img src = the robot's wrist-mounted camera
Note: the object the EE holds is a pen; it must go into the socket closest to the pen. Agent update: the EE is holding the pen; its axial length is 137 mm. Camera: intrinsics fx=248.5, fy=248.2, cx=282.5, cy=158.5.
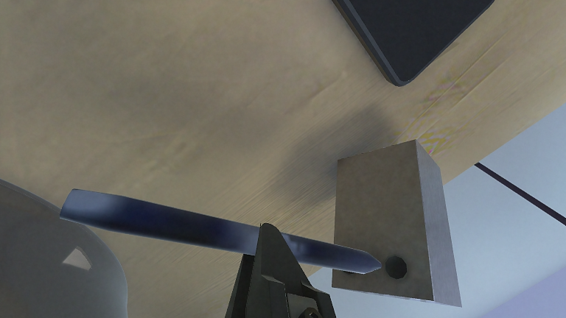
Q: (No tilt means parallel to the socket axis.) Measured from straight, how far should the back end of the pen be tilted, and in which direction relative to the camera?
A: 11°, toward the camera
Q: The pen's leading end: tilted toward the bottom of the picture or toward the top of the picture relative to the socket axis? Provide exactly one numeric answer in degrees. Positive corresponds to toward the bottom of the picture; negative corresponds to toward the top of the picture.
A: -5
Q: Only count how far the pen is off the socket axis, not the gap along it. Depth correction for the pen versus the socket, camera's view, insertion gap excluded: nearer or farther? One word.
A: nearer
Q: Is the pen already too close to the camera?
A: No
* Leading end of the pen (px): (379, 265)
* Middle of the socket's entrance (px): (395, 267)
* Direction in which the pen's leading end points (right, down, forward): [0.83, 0.32, 0.45]
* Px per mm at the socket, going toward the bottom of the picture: 1.8
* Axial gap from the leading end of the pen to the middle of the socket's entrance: 16.7 mm
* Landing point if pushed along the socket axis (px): (392, 269)
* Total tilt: 12 degrees
